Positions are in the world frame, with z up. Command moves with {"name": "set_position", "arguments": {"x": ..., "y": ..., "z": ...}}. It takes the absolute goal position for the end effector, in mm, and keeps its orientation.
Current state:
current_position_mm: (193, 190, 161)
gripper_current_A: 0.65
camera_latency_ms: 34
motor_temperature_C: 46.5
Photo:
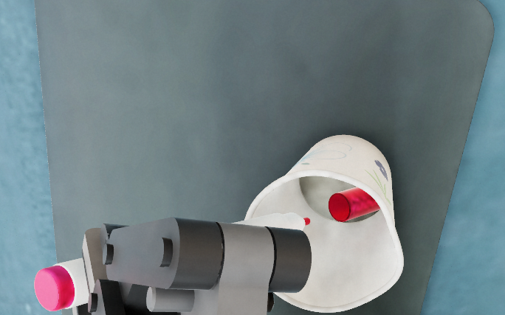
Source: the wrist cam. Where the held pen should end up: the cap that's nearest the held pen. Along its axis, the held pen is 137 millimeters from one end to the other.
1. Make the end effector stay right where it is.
{"name": "set_position", "arguments": {"x": 193, "y": 190, "z": 161}}
